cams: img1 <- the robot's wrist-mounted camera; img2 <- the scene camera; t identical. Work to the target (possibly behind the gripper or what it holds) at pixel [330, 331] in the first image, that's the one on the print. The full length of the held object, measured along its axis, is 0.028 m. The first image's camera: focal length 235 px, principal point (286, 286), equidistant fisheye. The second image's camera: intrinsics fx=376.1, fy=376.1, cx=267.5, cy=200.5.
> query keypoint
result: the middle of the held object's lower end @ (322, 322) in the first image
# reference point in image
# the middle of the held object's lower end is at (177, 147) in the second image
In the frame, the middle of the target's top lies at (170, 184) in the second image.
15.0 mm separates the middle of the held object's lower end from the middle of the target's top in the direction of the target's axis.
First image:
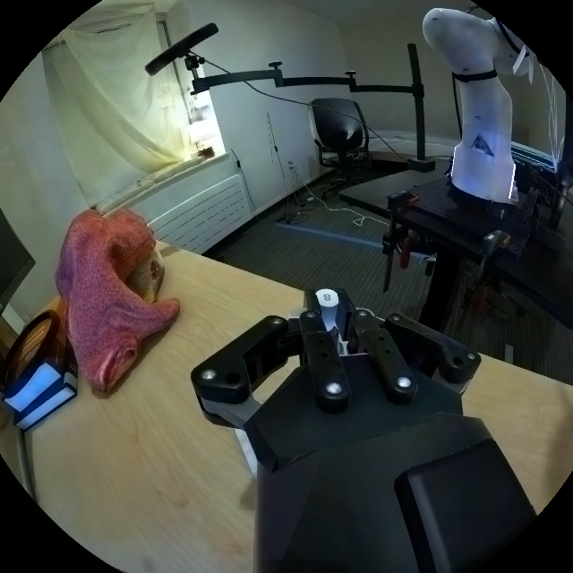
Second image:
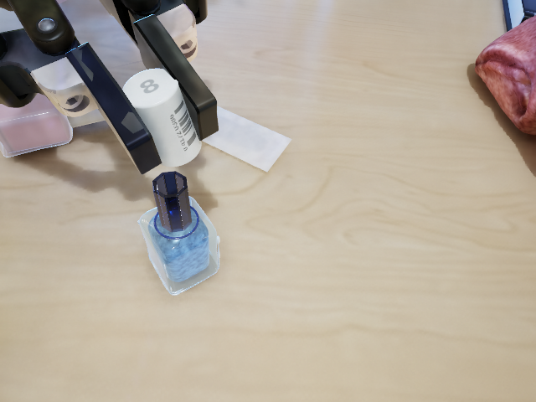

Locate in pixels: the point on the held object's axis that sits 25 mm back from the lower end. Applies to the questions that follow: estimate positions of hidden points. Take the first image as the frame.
(326, 299)
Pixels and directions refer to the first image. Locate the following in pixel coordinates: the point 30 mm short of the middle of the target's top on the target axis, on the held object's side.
(328, 306)
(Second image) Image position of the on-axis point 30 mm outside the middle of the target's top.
(159, 123)
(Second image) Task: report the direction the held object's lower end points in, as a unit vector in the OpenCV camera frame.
[0.10, 0.54, 0.84]
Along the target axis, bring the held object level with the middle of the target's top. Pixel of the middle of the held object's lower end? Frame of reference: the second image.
(181, 175)
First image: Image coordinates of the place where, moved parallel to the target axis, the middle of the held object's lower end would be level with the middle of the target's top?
(323, 334)
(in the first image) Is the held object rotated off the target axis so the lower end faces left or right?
left
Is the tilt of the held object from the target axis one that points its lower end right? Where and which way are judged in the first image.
no
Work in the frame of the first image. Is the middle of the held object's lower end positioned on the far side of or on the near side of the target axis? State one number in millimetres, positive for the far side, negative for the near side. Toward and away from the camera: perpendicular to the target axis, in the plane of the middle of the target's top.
-2.0
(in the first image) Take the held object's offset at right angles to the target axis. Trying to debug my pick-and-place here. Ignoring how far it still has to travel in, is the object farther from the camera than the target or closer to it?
Closer
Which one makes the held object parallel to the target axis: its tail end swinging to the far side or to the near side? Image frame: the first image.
far side
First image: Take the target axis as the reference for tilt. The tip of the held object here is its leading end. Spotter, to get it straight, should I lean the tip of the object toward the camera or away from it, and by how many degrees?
Toward the camera, 2°
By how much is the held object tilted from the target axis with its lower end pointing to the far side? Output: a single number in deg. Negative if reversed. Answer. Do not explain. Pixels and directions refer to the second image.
+2
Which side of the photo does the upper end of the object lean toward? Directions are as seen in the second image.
The left.
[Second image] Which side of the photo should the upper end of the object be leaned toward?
The right.
